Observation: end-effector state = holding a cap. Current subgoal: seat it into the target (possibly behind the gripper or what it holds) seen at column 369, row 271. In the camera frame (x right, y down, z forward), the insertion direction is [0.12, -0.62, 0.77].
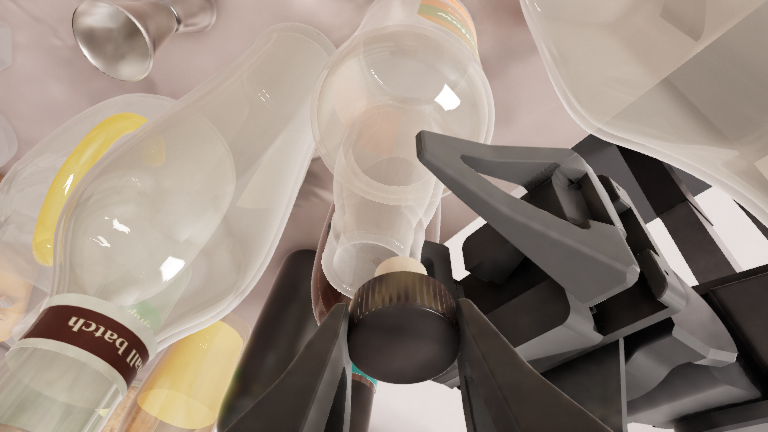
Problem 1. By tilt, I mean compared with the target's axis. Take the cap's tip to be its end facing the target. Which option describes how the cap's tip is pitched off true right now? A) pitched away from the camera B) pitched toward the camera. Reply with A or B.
A
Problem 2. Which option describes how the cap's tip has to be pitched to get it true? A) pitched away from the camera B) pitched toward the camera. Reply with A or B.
B
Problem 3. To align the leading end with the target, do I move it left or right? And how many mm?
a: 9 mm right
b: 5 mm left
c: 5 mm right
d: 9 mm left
d
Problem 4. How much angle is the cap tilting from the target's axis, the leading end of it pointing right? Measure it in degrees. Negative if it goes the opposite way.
-6
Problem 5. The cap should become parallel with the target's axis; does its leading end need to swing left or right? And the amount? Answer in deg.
6 deg right
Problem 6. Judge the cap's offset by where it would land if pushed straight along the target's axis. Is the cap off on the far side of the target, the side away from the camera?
No
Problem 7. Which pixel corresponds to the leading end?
(400,275)
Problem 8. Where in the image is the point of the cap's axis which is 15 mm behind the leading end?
(402,311)
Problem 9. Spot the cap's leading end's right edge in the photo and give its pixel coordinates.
(426,278)
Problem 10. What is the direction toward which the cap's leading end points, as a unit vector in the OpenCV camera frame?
[0.01, -0.52, 0.85]
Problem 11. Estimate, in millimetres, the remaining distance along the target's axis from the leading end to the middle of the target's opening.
3 mm
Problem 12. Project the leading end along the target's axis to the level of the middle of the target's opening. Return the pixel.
(401,268)
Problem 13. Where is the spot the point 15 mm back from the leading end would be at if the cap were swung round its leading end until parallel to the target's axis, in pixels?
(395,316)
